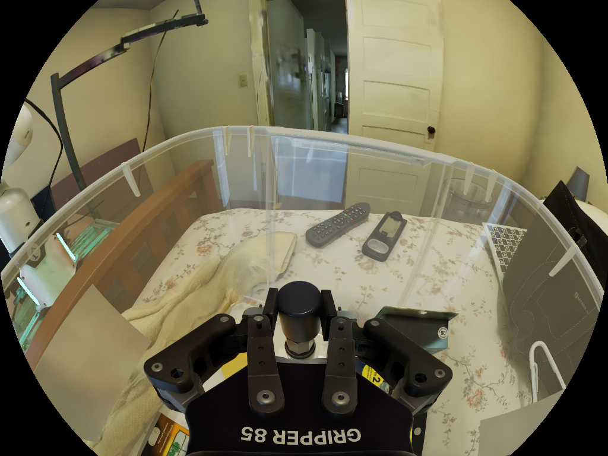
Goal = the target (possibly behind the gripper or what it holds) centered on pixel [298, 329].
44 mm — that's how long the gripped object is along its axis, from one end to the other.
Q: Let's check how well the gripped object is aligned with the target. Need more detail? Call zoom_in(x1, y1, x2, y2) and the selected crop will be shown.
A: zoom_in(260, 290, 360, 390)
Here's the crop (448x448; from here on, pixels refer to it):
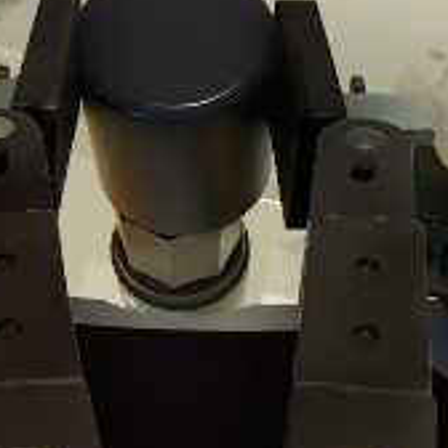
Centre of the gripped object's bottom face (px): (184, 159)
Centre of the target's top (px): (174, 178)
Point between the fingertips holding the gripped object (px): (176, 38)
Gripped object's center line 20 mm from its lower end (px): (179, 107)
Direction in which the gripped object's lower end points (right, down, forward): [0.03, 0.82, 0.56]
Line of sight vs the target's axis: 24°
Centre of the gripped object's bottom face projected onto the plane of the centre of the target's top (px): (185, 185)
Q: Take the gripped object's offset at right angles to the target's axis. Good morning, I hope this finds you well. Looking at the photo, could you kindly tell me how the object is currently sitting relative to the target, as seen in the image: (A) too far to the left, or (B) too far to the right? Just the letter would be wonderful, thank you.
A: B
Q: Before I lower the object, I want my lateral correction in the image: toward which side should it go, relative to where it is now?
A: The left.
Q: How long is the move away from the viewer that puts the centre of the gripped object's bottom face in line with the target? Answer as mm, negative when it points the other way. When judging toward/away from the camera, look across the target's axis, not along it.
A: 1.7
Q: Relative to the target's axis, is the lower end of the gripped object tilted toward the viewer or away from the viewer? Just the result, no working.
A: Toward
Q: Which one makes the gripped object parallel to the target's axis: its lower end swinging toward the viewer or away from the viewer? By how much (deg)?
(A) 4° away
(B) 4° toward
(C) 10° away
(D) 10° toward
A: A
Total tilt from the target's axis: 4°
